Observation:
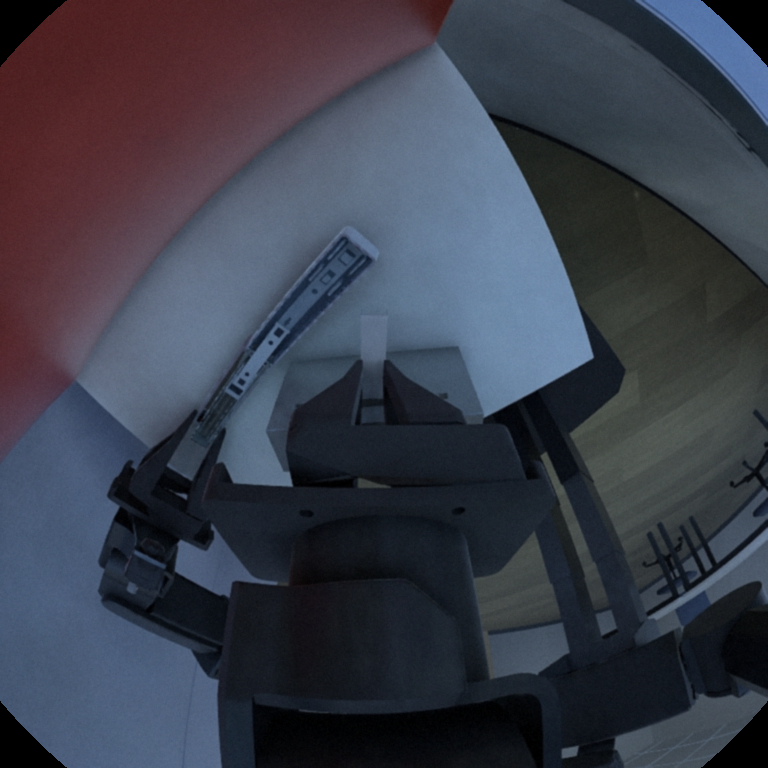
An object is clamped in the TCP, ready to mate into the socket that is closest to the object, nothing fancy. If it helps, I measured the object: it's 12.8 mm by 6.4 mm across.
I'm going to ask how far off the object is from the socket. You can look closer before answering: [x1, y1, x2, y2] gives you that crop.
[320, 310, 450, 440]
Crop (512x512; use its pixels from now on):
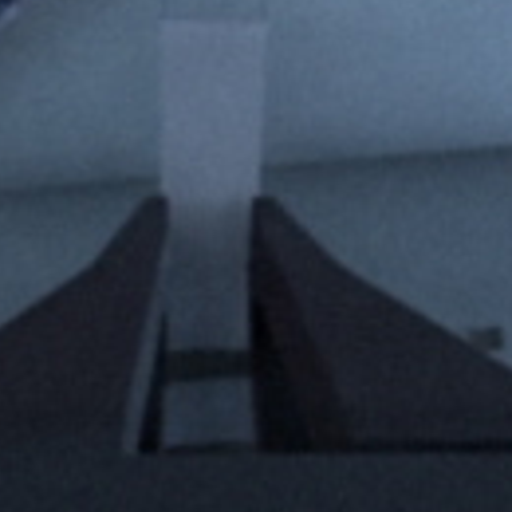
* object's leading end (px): (206, 334)
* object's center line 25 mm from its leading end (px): (209, 187)
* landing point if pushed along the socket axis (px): (209, 355)
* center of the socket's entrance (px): (210, 363)
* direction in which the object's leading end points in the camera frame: [-0.04, 0.80, 0.59]
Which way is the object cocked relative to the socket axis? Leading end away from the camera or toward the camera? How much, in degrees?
away, 1°
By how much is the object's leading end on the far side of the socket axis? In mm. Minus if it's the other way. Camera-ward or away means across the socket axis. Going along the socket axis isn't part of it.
1.8
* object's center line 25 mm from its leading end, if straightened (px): (185, 187)
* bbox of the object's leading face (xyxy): [161, 320, 251, 349]
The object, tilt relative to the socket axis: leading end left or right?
left
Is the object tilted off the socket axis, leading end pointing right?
no
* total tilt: 7°
